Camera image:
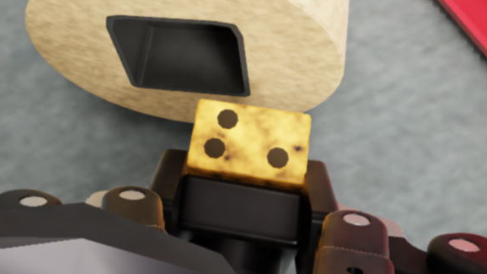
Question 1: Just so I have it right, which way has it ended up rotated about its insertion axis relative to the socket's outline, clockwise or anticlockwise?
Clockwise

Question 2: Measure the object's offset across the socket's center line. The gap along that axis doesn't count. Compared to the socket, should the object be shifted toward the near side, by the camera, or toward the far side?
Toward the far side, 1 mm.

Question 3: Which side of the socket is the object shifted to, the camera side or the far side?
The camera side, 1 mm.

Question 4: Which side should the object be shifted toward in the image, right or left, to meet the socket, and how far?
Left, 22 mm

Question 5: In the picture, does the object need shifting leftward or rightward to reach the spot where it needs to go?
It needs shifting leftward.
